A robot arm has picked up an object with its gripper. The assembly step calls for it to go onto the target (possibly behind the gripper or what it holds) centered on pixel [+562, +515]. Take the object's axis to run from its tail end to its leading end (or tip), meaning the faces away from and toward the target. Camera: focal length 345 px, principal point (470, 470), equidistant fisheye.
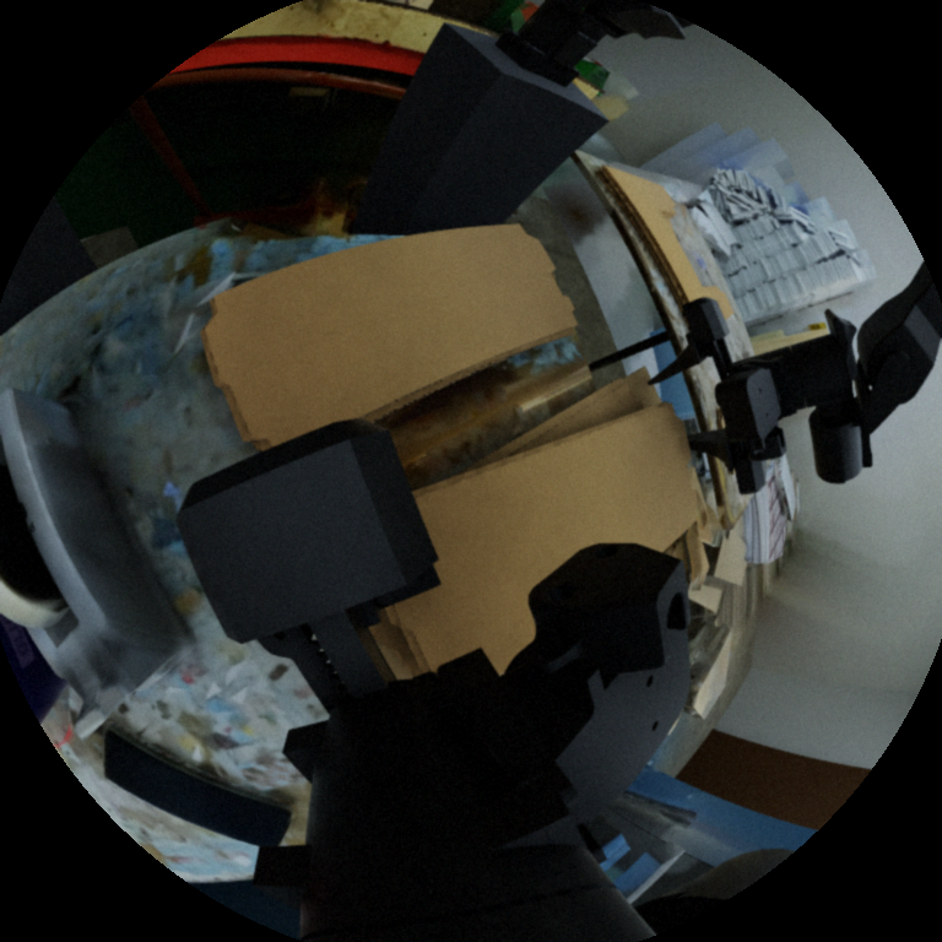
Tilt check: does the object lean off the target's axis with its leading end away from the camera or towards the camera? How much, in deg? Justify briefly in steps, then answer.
Leading end at (591, 517)
10 mm back along its center line: (601, 517)
If it were straight, that would be at (602, 517)
The difference has a component of 0.3 px towards the camera
At about 0.93 px/mm, that's 0.3 / 0.93 = 0.3 mm
Its tail end leans asin(0.3 / 10) = 2° that way, so its leading end points away from the camera
Answer: 2° away
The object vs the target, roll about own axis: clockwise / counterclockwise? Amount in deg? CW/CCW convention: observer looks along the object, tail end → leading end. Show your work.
Across its leading end, its midline runs from (568, 435) to (608, 589)
Matched to the target, that would run from (558, 440) to (616, 581)
So it's rolled about 10° clockwise
Answer: 10° clockwise
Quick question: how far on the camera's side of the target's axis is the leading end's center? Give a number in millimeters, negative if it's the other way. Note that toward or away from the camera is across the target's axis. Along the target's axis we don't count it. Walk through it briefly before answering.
Leading end at (591, 517), target at (562, 515)
Gap along the axis ≈ 20.7 mm
Pushed straight on, it lands at (571, 516)
Its miss has a component of 9.7 px away from the camera
Scale that way ≈ 0.96 px/mm
Offset = 9.7 / 0.96 = 10.1 mm
Answer: -10.1
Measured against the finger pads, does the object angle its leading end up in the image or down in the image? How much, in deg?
Unclear from this view: probably between 11° up and 31° down. A closer look or another angle would help.
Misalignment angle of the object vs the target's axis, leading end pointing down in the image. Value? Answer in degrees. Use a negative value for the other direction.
0
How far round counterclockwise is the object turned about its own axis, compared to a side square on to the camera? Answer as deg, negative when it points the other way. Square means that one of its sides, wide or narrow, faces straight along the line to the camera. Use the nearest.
23
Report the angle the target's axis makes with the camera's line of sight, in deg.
42
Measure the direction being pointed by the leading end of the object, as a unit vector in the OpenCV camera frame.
[-0.43, 0.08, 0.90]
